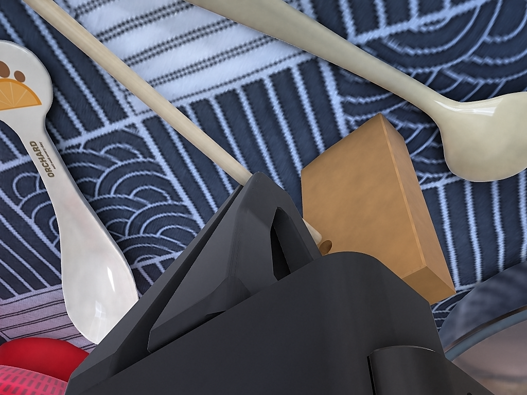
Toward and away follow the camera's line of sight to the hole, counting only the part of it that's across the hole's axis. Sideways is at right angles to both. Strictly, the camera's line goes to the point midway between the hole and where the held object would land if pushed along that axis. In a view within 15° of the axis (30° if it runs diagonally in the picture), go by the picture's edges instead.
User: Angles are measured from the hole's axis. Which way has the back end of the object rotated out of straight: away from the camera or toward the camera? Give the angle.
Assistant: Away from the camera, 3°
